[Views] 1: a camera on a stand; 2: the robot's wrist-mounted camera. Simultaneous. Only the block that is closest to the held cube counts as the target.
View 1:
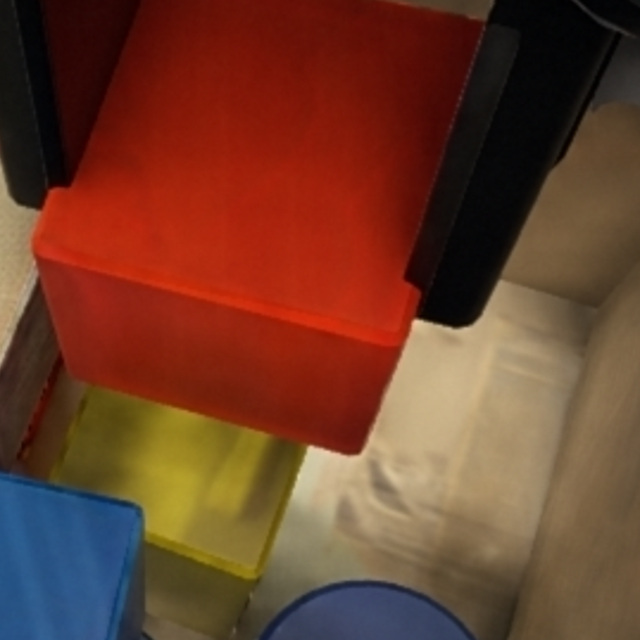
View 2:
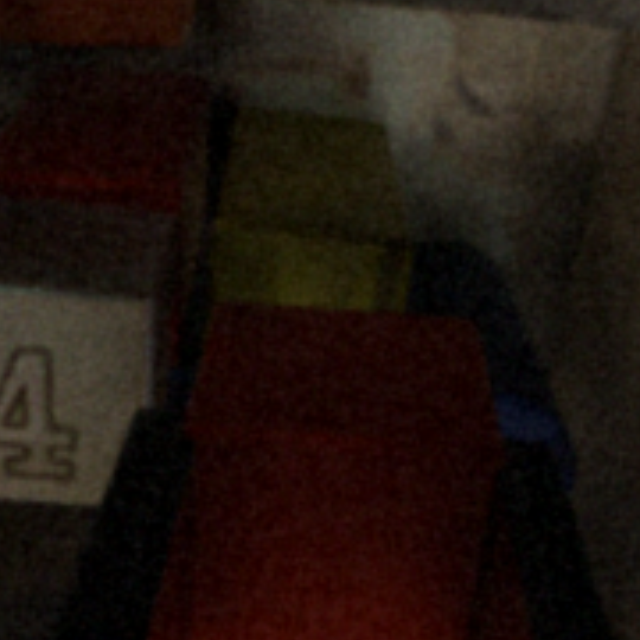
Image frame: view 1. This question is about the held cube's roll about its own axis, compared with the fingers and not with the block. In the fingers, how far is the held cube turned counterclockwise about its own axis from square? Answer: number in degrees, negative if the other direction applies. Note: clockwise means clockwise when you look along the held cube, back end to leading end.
1
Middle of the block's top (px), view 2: [304, 322]
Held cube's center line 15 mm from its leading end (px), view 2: [334, 497]
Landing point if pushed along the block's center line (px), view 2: [331, 287]
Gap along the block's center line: 35 mm
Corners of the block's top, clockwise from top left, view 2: [213, 220], [416, 242], [387, 415], [197, 398]
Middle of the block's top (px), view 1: [188, 434]
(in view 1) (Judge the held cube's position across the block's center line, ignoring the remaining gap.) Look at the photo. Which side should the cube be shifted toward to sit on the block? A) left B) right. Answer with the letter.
A
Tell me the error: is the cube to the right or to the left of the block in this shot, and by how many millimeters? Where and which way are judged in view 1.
To the right, 4 millimeters
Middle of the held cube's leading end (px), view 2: [338, 419]
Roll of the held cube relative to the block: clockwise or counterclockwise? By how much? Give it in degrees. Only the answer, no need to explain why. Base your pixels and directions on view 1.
3° counterclockwise
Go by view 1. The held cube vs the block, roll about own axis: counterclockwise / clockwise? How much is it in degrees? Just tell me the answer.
3° counterclockwise
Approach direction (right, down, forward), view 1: [0.06, 0.30, 0.95]
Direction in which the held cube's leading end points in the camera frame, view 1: [0.11, 0.32, 0.94]
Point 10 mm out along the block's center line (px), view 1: [191, 409]
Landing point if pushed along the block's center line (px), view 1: [229, 400]
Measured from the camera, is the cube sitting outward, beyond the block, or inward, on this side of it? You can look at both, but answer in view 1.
Outward
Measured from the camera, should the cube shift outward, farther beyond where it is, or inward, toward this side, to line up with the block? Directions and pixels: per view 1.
Inward
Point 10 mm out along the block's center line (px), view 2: [304, 356]
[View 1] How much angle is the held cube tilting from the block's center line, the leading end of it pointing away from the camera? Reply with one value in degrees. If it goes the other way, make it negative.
-1
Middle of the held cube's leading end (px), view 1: [252, 285]
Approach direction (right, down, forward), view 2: [-0.04, -0.40, 0.92]
